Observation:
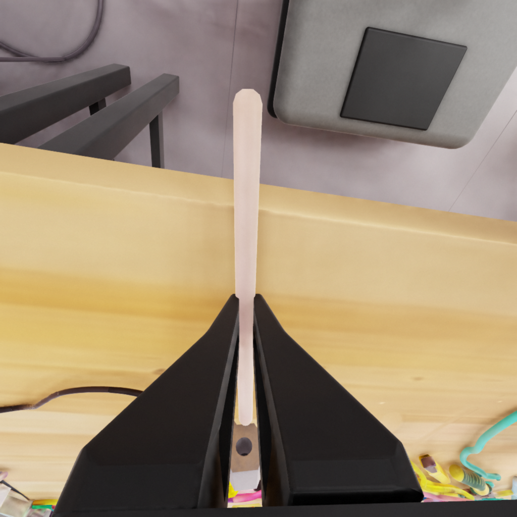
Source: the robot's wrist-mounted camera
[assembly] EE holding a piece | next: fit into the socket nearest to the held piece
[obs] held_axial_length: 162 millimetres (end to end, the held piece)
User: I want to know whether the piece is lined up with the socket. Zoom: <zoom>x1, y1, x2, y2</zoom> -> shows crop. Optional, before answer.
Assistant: <zoom>200, 360, 300, 460</zoom>
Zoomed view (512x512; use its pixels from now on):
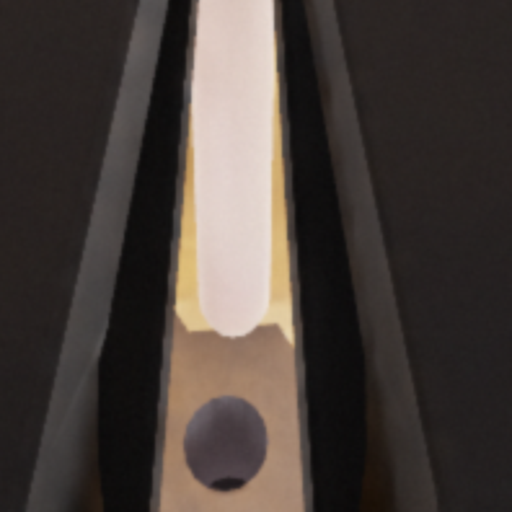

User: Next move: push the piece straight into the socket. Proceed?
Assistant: Not yet. Tilt the piece's tail end 7° closer to the camera, pivoting on its leading end. Move the piece 1.3 mm left and 8.3 mm closer to the camera. Then guide it straight in.

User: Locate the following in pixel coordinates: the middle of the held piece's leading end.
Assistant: [234, 313]

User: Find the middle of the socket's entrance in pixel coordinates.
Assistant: [225, 442]

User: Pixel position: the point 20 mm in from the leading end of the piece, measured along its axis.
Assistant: [234, 212]

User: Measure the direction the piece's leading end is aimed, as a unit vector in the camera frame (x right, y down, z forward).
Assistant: [-0.03, 0.84, 0.54]

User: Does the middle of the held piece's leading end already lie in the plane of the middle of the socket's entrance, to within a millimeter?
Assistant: no

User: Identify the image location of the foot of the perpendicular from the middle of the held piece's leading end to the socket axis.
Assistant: [224, 398]

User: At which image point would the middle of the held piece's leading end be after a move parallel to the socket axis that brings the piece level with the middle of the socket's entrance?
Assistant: [234, 360]

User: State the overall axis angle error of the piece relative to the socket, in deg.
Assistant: 7
